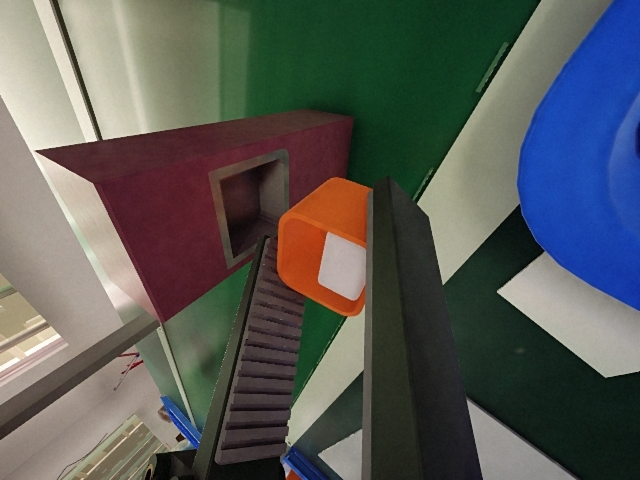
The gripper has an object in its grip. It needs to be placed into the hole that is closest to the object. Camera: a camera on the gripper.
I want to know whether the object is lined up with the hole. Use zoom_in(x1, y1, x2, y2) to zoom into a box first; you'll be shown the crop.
zoom_in(180, 120, 420, 360)
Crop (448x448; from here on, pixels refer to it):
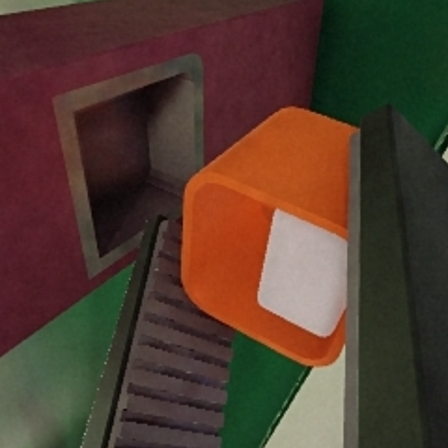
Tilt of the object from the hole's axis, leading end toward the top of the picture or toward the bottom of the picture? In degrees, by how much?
2 degrees up
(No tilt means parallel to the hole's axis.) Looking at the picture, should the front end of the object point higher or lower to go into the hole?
lower
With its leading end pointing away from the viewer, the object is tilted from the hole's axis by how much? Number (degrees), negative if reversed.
-7
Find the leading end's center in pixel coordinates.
(229, 195)
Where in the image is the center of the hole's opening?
(147, 162)
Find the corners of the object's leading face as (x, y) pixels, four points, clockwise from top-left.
(184, 173), (274, 105), (257, 209), (180, 290)
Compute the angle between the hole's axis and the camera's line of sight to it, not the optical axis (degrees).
51
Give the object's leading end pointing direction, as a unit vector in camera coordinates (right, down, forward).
[-0.87, -0.39, 0.28]
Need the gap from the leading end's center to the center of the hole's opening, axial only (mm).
22.4
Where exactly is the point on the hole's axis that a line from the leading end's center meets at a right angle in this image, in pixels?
(229, 195)
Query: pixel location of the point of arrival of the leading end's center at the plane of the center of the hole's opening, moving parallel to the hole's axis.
(146, 162)
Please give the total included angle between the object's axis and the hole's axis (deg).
8
